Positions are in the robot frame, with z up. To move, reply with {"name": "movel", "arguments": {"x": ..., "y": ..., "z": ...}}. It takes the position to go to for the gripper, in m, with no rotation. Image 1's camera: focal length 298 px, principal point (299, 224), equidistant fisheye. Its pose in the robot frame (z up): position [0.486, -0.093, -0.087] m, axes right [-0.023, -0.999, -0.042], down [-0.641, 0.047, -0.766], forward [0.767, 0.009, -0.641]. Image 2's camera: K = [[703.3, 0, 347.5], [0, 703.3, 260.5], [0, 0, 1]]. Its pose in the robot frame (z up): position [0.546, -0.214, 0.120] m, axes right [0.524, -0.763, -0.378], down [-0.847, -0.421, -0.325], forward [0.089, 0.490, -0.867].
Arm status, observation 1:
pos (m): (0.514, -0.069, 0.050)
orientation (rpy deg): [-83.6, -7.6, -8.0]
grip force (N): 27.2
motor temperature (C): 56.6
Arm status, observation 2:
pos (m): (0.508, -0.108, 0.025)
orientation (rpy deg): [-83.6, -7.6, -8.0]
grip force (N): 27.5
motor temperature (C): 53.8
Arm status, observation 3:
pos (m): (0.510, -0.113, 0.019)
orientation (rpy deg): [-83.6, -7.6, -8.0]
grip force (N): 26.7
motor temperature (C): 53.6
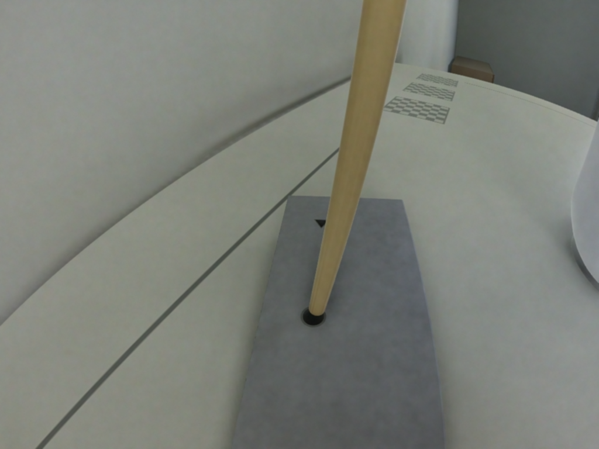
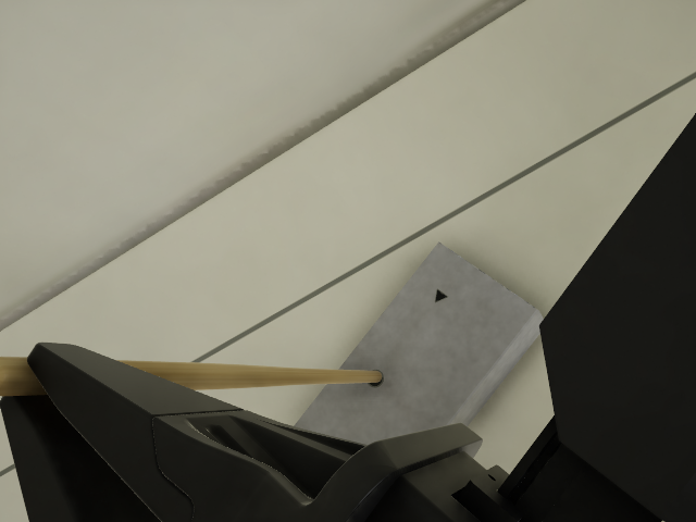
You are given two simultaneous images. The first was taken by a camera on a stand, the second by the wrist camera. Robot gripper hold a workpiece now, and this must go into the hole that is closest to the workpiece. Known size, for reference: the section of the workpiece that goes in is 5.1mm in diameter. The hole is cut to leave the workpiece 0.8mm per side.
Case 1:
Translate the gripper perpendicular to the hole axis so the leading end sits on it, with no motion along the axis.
{"name": "movel", "arguments": {"x": 0.509, "y": -0.112, "z": 0.019}}

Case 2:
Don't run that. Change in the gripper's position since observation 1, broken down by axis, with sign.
(-0.004, -0.044, -0.031)
